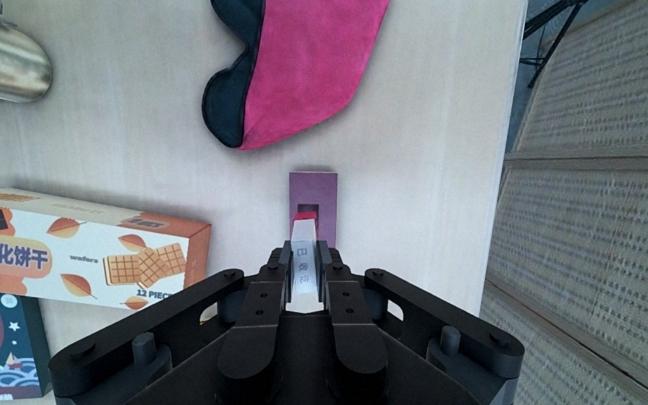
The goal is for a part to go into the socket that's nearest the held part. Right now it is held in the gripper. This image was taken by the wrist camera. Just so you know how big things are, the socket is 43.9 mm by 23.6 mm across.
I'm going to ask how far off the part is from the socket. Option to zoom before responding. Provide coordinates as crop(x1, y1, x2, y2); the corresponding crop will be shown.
crop(230, 150, 350, 270)
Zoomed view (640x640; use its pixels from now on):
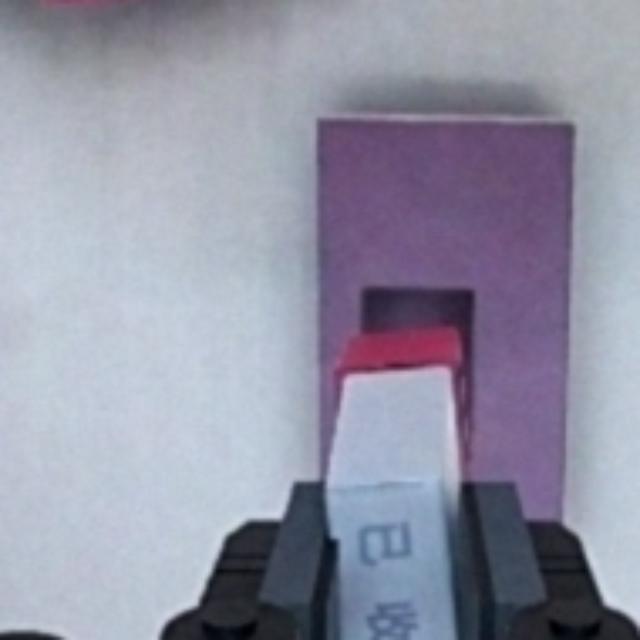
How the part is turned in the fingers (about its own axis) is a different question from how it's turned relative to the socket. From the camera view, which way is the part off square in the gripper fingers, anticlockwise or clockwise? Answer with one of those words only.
anticlockwise
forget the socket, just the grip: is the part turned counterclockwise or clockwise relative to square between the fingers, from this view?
counterclockwise
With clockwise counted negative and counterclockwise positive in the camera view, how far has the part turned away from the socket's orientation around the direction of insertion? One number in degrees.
+5.6°
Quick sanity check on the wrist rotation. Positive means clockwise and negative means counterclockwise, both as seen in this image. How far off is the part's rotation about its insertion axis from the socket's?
-5.6°
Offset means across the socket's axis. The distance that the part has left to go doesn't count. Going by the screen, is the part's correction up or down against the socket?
The correction is down on the screen.
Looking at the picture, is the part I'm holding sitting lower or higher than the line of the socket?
higher
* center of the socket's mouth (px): (416, 391)
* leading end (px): (412, 447)
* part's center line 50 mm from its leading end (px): (402, 572)
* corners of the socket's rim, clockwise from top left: (359, 287), (475, 288), (471, 492), (359, 492)
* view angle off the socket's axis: 14.9°
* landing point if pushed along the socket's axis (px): (417, 358)
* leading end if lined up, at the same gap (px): (412, 490)
